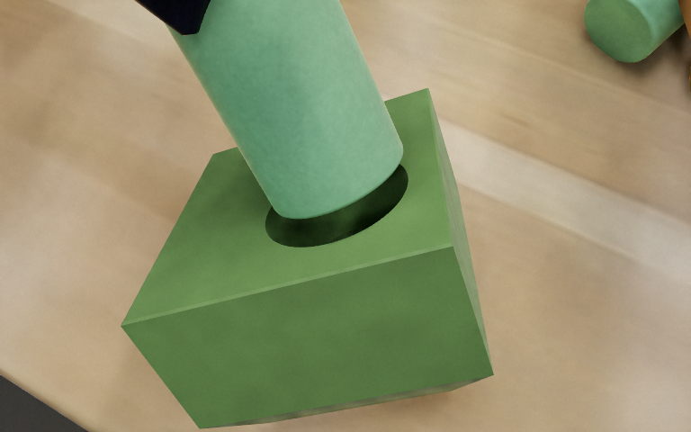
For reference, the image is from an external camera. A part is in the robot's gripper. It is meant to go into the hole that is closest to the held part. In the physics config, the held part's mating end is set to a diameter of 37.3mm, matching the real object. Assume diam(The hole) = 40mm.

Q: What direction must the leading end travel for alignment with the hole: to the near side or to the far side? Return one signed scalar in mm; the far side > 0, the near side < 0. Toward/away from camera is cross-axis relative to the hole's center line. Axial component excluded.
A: -0.8

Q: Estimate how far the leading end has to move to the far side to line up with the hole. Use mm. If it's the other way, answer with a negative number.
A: -0.8

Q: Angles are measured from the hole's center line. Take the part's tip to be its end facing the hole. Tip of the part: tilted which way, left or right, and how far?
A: 4° to the right

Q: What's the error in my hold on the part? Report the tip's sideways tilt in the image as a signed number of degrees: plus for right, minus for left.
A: 4°

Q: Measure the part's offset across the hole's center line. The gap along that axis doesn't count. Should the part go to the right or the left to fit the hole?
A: It should go to the left.

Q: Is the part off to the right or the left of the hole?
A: It's off to the right.

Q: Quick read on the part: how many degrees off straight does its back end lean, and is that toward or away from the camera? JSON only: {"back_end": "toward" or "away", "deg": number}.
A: {"back_end": "away", "deg": 3}

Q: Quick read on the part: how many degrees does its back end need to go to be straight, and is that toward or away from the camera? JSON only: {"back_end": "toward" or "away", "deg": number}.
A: {"back_end": "toward", "deg": 3}

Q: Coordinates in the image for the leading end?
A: (338, 177)

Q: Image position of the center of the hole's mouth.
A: (335, 198)

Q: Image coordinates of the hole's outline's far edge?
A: (322, 168)

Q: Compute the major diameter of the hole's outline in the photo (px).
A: 152 px

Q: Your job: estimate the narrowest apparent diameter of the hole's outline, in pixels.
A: 73 px

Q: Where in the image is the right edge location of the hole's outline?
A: (405, 169)

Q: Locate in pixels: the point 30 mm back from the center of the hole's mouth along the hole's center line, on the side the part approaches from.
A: (291, 96)

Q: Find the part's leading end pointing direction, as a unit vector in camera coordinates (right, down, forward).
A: [0.42, 0.79, 0.46]

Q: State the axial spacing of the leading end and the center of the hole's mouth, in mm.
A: 5.0 mm

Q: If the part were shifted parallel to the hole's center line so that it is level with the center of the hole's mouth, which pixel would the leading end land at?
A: (344, 193)
